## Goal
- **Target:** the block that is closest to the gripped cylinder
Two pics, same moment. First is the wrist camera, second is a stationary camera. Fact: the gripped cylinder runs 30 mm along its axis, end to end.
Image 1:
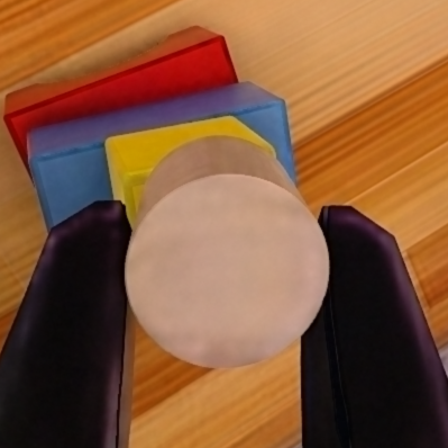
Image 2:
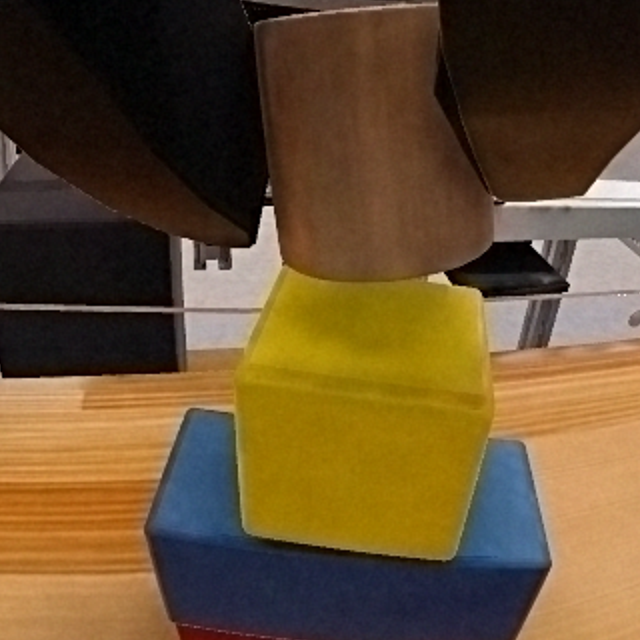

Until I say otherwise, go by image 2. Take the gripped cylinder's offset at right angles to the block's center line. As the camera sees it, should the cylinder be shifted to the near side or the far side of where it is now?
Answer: the near side
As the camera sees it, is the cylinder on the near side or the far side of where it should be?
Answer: the far side
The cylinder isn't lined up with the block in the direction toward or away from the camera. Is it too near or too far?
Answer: Too far
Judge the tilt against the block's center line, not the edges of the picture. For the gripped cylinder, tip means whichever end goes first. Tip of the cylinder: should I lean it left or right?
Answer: Left.
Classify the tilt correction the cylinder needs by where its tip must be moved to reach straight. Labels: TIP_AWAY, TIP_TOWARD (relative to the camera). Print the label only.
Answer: TIP_AWAY
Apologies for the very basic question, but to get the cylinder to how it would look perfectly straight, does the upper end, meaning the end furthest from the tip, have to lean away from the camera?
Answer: No
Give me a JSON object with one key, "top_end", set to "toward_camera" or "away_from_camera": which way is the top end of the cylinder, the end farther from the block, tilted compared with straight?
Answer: {"top_end": "away_from_camera"}
